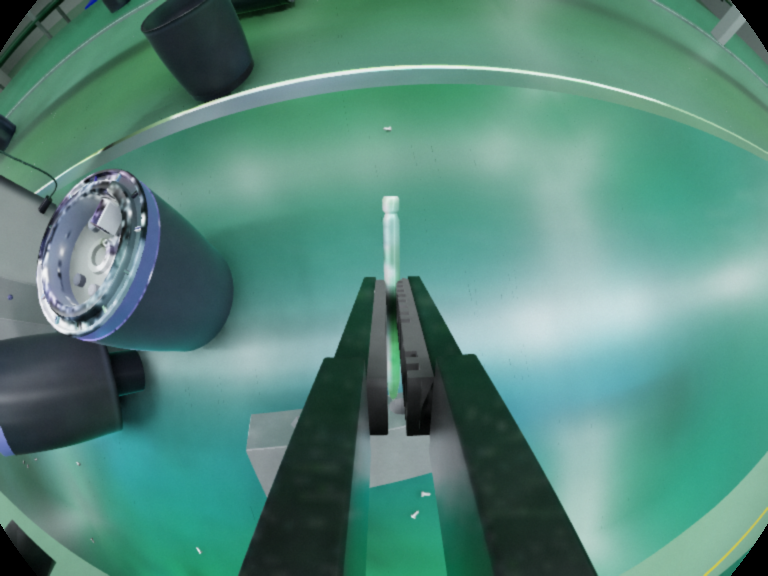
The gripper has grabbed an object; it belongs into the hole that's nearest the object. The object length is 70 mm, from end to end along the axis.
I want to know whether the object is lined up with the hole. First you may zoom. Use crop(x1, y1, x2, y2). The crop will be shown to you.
crop(340, 320, 440, 420)
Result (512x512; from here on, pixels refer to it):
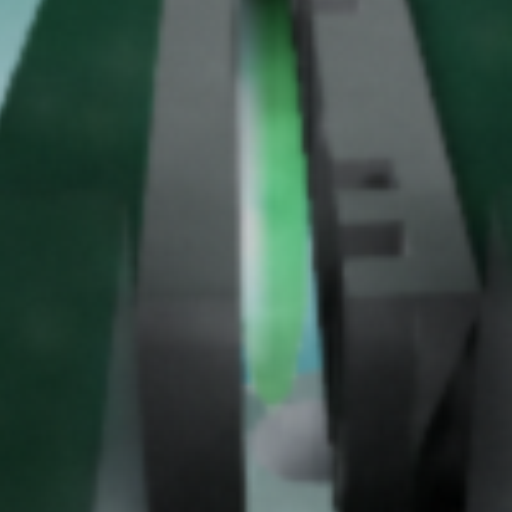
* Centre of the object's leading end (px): (273, 417)
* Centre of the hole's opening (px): (317, 440)
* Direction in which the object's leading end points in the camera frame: [0.02, 0.96, 0.29]
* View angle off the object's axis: 52 degrees
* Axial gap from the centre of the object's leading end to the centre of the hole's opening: 0.1 cm
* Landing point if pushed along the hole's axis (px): (273, 427)
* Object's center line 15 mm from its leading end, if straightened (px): (267, 238)
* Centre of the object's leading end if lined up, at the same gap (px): (317, 430)
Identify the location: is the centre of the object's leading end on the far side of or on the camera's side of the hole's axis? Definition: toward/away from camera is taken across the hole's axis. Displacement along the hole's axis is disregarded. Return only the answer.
Far side
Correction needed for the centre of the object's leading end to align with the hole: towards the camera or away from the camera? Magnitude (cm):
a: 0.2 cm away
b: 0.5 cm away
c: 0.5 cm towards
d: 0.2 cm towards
d
